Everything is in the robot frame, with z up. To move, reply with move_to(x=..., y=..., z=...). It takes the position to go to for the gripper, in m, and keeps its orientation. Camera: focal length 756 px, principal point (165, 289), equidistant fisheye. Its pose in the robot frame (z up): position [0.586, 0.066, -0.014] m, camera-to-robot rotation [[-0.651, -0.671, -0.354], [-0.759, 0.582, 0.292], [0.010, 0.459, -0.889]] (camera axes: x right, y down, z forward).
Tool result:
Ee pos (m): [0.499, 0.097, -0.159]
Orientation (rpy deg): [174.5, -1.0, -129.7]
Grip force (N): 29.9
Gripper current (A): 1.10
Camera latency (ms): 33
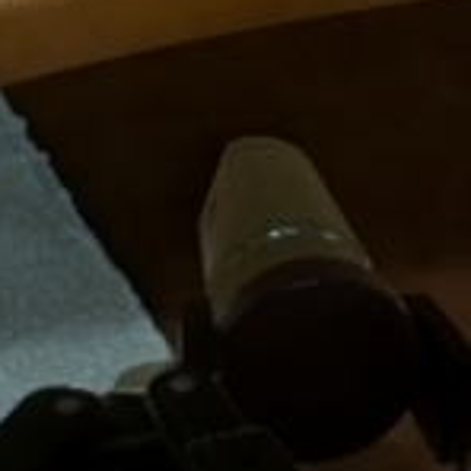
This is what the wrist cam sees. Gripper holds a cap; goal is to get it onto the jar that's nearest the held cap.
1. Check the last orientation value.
[174.5, -1.0, -129.7]
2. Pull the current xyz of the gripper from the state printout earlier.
[0.499, 0.097, -0.159]
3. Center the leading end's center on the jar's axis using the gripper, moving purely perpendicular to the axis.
move_to(x=0.498, y=0.097, z=-0.159)
